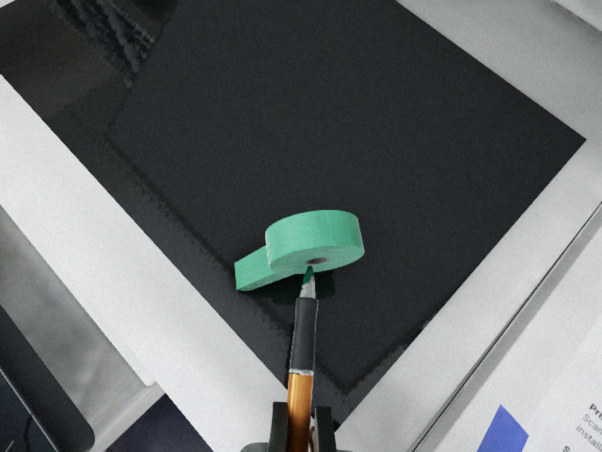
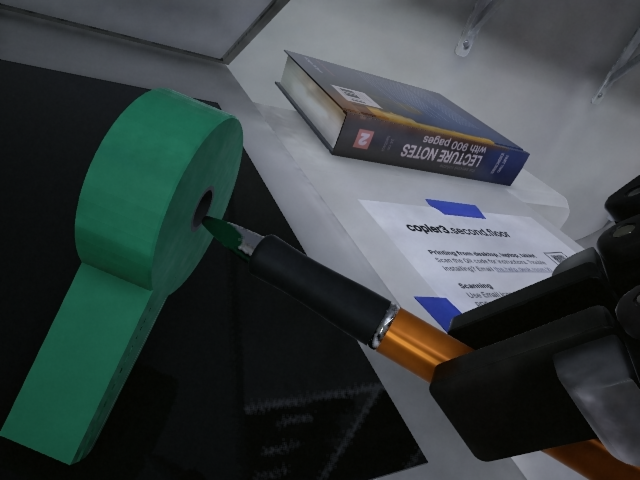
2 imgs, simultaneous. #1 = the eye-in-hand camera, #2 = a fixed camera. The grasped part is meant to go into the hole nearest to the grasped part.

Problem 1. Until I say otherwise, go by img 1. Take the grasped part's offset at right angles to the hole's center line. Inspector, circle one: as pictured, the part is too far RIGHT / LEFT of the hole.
Left

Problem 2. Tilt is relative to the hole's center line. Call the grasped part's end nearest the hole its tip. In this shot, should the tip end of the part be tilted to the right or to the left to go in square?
It should be tilted to the left.

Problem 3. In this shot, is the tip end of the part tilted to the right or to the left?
It's tilted to the right.

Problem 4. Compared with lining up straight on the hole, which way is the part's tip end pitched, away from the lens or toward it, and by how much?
Away from the lens, 2°

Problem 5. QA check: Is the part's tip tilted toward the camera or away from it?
The tip is tilted 2° away from the camera.

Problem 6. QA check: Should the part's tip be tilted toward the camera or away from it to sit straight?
The tip should be tilted 2° toward the camera.
